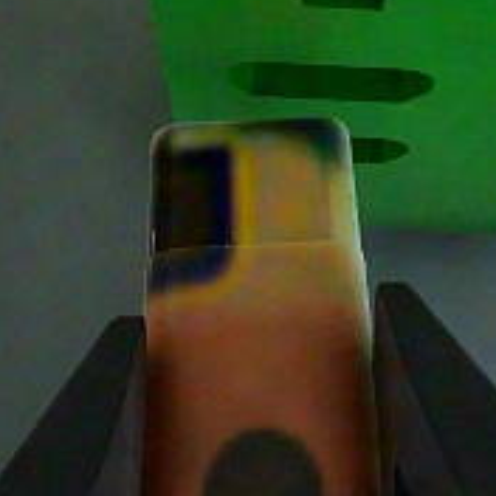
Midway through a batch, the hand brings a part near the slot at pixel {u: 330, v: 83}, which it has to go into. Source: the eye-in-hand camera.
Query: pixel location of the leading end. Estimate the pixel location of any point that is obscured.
[250, 135]
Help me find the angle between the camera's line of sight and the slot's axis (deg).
70°
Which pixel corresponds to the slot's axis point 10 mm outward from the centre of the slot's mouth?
[327, 168]
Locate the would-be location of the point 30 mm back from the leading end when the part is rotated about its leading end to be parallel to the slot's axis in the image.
[229, 438]
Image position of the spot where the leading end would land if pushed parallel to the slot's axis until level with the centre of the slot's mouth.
[254, 74]
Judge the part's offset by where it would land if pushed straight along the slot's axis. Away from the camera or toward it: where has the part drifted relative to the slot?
Toward it
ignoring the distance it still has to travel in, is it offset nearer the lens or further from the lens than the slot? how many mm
nearer the lens, 2 mm
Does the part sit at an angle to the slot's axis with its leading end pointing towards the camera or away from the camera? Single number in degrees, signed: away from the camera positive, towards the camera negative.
10
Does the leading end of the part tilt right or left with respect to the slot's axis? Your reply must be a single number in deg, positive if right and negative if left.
-6
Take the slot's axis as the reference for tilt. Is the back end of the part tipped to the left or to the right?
right
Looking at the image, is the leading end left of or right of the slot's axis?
left
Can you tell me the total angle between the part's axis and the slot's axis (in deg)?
12°
